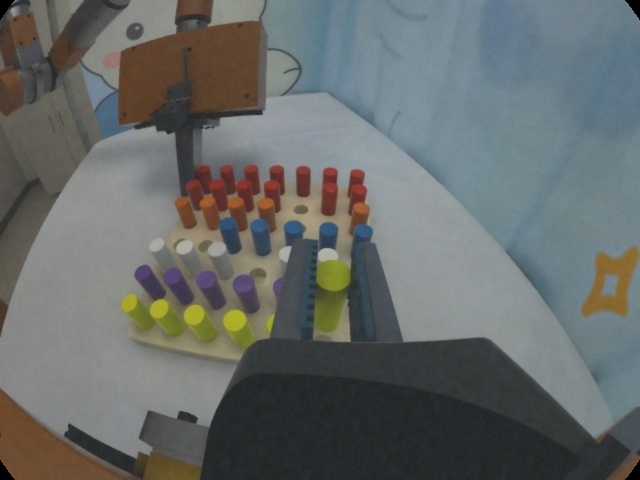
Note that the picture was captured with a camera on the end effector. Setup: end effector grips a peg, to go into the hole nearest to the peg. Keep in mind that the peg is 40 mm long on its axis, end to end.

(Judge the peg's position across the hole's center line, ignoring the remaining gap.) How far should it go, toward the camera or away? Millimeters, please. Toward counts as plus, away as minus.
-4.1 mm
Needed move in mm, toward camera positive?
-4.1 mm
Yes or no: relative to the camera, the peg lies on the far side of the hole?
No
